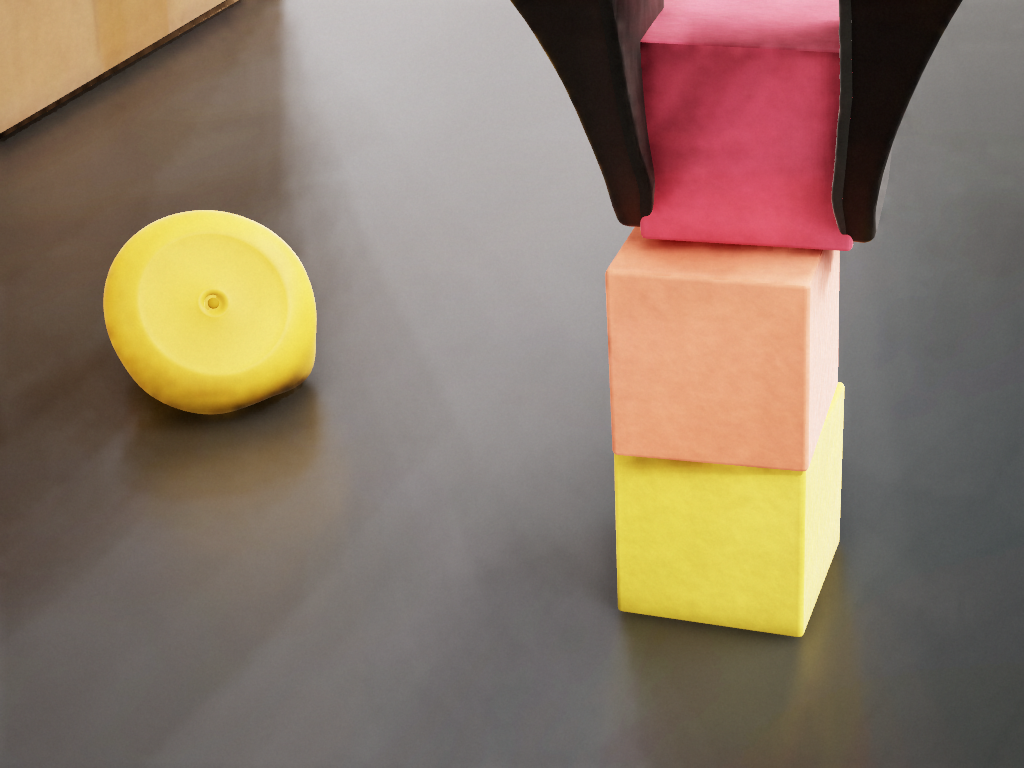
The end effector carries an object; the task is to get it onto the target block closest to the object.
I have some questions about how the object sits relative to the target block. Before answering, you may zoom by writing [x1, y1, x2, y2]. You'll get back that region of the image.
[574, 0, 1024, 450]
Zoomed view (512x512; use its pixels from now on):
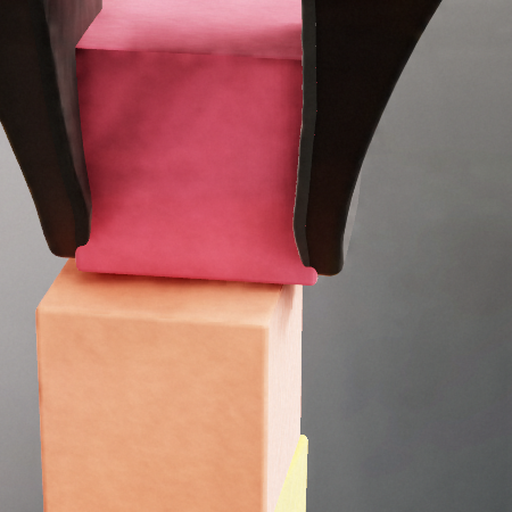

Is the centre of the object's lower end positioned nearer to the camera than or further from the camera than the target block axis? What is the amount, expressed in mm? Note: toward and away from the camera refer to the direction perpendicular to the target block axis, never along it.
11.0 mm further

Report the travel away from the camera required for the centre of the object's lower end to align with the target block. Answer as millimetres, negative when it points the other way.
-11.0

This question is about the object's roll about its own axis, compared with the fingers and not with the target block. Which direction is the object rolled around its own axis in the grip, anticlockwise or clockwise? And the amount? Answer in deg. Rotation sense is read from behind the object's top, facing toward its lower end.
2 deg anticlockwise

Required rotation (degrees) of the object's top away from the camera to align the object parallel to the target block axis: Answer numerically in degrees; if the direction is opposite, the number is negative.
+1

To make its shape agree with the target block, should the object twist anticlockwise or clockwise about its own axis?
clockwise

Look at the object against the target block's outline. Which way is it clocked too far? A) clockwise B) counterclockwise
B

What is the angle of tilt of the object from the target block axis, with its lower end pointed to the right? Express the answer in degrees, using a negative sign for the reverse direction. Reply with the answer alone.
-1
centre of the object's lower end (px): (208, 236)
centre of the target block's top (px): (172, 271)
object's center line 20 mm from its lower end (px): (210, 113)
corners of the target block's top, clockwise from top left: (87, 223), (305, 236), (269, 325), (32, 308)
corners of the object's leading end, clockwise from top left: (110, 189), (334, 201), (316, 288), (73, 273)
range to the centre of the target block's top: 34.0 cm
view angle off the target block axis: 68 deg
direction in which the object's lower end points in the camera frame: [0.04, 0.88, 0.46]
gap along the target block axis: 1.4 mm
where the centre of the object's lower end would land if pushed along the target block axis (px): (207, 244)
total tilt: 2 deg
